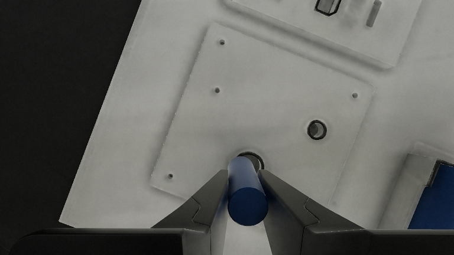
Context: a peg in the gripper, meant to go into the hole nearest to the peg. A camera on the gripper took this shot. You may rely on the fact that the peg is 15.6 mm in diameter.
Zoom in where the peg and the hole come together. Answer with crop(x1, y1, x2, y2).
crop(190, 110, 290, 210)
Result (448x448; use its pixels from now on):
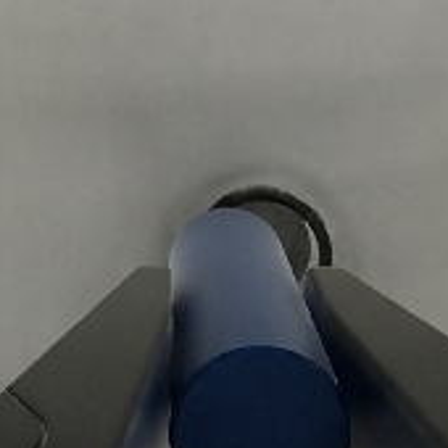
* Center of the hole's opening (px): (260, 260)
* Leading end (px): (226, 262)
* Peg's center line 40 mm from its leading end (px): (251, 390)
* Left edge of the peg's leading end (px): (169, 262)
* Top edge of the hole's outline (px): (260, 200)
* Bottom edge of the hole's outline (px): (260, 320)
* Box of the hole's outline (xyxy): [201, 201, 320, 320]
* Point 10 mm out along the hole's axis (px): (269, 277)
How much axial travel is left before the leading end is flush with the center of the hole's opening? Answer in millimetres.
Hard to tell when looking along the axis: about 0 to 13 mm. A look from the side would help.
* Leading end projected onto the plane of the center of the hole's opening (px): (223, 254)
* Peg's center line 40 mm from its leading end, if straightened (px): (261, 357)
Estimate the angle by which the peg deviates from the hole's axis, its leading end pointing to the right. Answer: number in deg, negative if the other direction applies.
1
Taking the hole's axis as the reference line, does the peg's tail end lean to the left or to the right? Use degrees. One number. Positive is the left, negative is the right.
1
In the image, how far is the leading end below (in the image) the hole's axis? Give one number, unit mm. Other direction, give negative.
-0.8
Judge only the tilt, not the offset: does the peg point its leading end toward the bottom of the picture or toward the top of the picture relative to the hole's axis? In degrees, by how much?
Up, 4°
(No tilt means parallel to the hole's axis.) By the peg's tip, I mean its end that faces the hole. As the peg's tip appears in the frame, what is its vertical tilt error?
Tip tilted up
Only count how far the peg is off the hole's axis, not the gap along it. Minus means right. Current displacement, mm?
5.2 mm
